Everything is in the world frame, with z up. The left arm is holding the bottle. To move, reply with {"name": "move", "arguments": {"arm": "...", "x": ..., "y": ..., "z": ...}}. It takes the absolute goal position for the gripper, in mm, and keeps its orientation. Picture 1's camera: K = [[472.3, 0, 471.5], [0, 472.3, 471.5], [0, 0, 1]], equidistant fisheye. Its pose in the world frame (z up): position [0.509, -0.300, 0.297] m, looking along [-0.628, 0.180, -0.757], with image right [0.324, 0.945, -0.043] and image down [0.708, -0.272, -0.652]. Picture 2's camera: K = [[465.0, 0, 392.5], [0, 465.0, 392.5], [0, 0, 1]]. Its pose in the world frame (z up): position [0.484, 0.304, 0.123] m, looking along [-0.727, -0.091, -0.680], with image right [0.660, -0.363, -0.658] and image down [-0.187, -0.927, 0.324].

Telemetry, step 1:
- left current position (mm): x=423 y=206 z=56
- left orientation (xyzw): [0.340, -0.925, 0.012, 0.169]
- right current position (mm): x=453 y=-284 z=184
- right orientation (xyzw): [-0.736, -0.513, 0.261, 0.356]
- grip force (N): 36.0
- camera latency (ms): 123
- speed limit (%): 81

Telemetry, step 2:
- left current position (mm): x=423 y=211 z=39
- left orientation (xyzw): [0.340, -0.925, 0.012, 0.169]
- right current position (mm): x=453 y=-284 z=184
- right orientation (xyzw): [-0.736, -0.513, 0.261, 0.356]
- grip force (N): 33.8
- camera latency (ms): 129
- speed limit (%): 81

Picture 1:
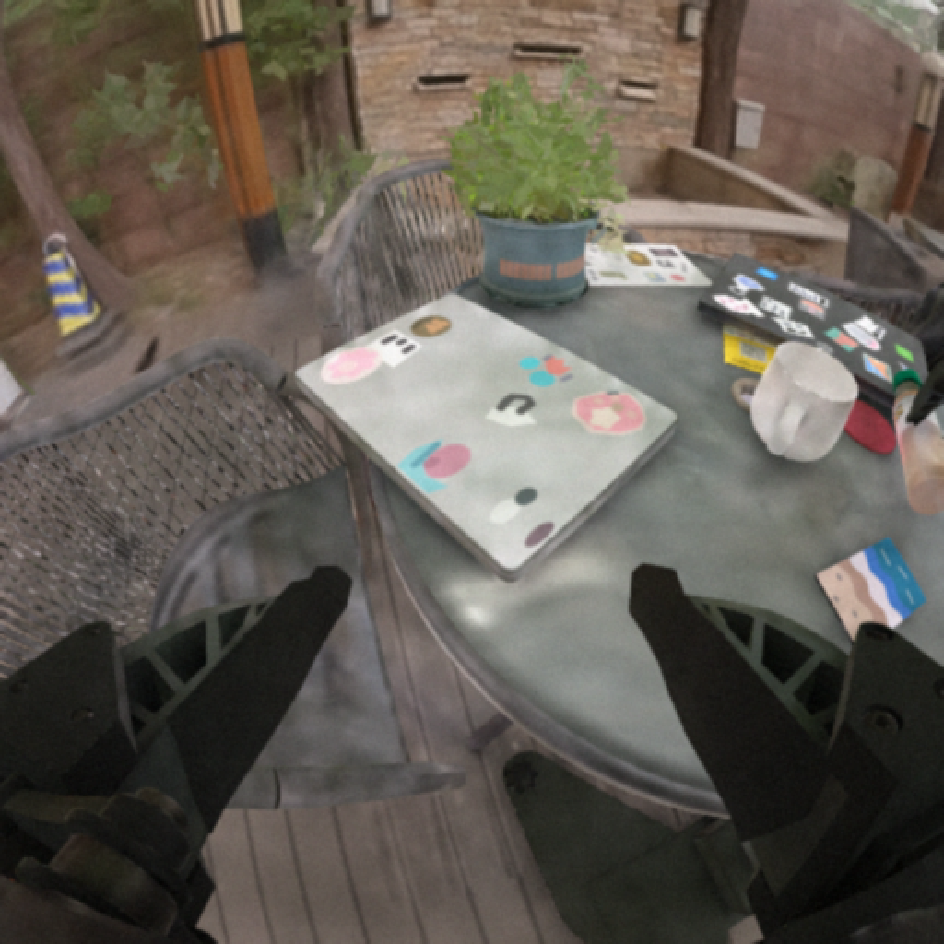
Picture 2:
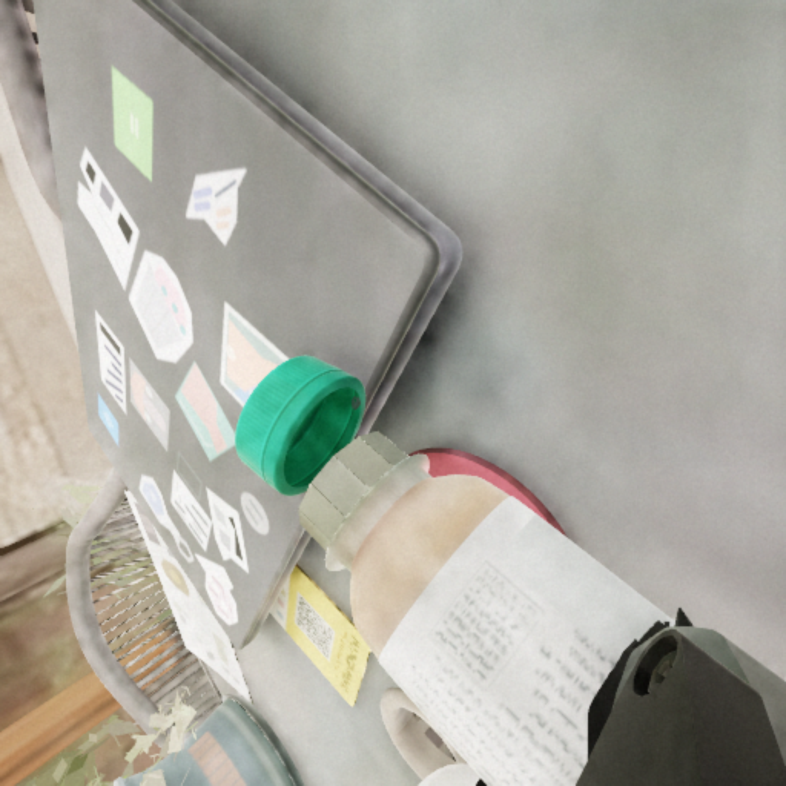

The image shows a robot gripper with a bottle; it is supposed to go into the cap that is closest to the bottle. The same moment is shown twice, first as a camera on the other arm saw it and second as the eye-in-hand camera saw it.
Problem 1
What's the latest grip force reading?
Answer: 33.8 N
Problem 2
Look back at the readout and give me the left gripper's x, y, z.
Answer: x=423 y=211 z=39
